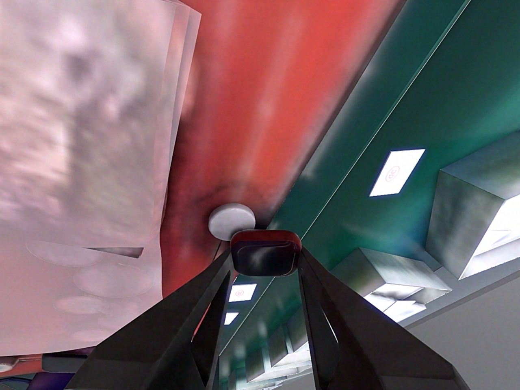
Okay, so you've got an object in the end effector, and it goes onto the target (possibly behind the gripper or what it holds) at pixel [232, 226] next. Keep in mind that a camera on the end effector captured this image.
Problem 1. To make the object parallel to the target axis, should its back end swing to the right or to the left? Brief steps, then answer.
Leading end at [265, 246]
10 mm back along its center line: [265, 259]
If it were straight, that would be at [268, 259]
The difference has a component of 3.1 px to the left
At about 1.58 px/mm, that's 3.1 / 1.58 = 2.0 mm
Its back end leans asin(2.0 / 10) = 12° that way, so its leading end points to the right
So: Right

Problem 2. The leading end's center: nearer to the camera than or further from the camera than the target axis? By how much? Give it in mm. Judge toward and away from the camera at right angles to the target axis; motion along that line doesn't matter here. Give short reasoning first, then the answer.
Leading end at [265, 246], target at [232, 226]
Gap along the axis ≈ 7.4 mm
Pushed straight on, it lands at [263, 237]
Its miss has a component of 16.8 px further from the camera
Scale that way ≈ 0.98 px/mm
Offset = 16.8 / 0.98 = 17.1 mm
So: Further, 17.1 mm
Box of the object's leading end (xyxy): [233, 227, 297, 262]
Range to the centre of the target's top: 11.0 cm
